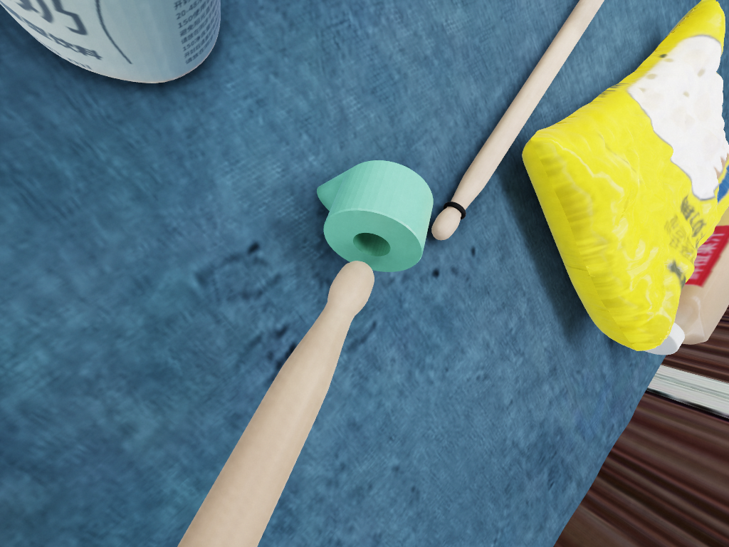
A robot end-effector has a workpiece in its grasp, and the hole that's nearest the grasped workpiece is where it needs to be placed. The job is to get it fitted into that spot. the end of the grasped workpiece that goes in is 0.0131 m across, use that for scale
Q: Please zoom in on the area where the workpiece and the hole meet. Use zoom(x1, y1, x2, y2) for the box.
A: zoom(220, 190, 460, 430)
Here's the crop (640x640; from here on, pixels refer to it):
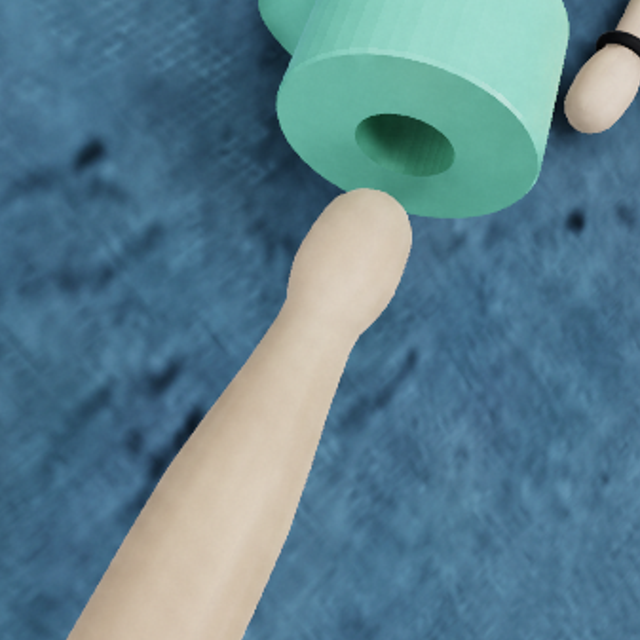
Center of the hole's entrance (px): (404, 146)
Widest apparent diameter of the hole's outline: 103 px
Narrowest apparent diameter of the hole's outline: 57 px
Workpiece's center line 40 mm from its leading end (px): (241, 474)
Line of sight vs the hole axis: 57 deg
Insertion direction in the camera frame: [0.26, -0.85, 0.46]
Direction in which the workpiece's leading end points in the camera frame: [0.37, -0.73, 0.58]
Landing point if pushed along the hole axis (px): (398, 151)
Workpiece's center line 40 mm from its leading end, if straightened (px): (285, 503)

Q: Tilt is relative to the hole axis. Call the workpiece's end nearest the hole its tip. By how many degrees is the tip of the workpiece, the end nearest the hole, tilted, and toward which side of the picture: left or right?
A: 8° to the right

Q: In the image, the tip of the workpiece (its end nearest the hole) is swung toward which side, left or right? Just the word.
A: right

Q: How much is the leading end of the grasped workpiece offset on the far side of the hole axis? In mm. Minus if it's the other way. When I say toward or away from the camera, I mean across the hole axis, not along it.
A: +2

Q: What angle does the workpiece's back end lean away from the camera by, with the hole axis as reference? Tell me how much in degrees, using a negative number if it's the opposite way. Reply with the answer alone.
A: -8
